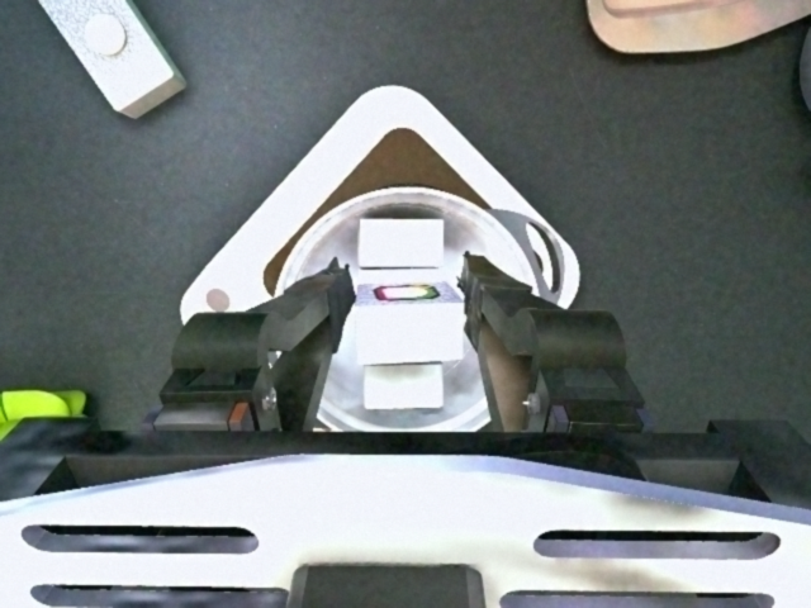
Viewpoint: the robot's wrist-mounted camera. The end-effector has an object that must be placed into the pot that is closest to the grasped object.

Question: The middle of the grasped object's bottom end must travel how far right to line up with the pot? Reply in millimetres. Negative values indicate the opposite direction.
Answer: 3
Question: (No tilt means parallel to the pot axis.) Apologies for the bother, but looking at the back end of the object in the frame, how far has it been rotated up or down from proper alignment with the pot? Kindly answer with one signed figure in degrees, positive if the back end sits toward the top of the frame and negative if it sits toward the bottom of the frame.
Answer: -5°
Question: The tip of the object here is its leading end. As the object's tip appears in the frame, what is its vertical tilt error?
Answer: Tip tilted up
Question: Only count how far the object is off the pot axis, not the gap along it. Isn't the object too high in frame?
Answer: Yes
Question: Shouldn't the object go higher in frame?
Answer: No
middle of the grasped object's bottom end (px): [403, 307]
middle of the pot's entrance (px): [409, 324]
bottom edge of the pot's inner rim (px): [408, 447]
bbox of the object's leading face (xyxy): [357, 280, 446, 333]
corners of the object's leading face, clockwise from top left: [357, 283], [446, 280], [446, 329], [359, 333]
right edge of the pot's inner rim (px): [536, 322]
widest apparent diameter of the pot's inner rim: 260 px
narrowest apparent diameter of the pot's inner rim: 253 px
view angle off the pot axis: 12°
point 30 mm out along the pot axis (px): [415, 340]
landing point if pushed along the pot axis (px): [402, 305]
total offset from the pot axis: 9 mm
